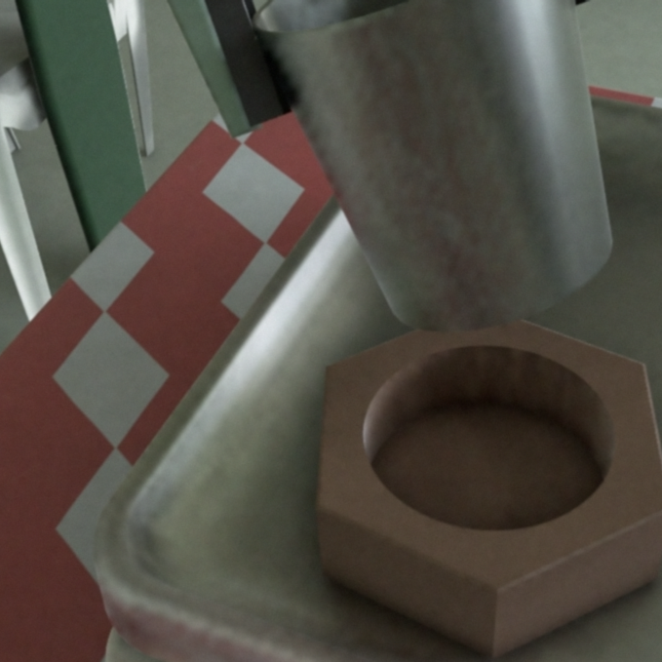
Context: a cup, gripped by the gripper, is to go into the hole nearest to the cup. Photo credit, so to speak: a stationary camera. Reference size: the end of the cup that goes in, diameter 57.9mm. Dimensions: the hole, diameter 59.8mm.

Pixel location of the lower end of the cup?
(498, 270)
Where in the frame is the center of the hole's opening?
(487, 431)
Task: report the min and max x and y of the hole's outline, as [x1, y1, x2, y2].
[363, 345, 614, 530]
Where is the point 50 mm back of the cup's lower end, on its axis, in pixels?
(436, 75)
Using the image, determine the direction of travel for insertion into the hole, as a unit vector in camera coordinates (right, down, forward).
[0.07, 0.71, 0.70]
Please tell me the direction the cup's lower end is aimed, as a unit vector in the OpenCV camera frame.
[0.35, 0.82, 0.46]
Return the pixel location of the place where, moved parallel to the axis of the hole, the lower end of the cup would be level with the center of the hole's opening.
(493, 358)
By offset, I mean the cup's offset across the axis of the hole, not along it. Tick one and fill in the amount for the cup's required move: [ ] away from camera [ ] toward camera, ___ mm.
Toward camera, 25 mm
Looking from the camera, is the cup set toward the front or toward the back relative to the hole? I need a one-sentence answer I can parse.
It is set toward the back.
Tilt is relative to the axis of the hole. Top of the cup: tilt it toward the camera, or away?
Toward
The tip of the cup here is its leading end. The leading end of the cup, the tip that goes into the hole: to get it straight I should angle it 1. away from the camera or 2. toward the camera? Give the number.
1
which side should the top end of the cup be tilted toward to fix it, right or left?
right
